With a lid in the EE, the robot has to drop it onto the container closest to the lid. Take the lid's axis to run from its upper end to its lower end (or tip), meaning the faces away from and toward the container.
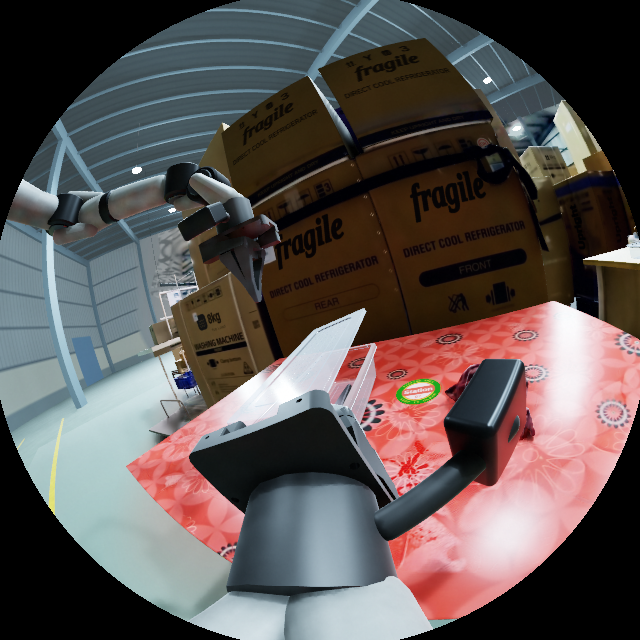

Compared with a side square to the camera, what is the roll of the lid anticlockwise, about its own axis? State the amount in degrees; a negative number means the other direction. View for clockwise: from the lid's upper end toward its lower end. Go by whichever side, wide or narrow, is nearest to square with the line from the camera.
-31

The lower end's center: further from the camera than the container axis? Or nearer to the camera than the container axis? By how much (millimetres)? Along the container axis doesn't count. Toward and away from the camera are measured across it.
Unclear from this view: somewhere between 6.0 mm nearer and 11.0 mm further. I'd look again from closer, or from another side.

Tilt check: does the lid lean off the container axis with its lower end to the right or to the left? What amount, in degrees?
11 degrees right

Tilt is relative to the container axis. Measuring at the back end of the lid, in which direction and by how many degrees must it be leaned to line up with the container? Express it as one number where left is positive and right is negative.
-11°

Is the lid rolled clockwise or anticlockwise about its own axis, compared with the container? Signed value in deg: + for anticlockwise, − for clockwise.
1

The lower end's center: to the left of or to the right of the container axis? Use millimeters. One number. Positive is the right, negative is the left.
-0.3

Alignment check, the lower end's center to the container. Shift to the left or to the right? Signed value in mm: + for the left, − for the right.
-0.3

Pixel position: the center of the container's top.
(324, 381)

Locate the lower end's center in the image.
(315, 355)

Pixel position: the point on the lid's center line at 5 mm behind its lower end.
(313, 352)

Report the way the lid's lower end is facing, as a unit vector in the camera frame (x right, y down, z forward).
[0.47, 0.87, 0.14]

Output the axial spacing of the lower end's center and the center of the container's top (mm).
40.8

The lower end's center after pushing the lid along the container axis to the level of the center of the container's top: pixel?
(324, 380)

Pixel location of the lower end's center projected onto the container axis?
(315, 355)
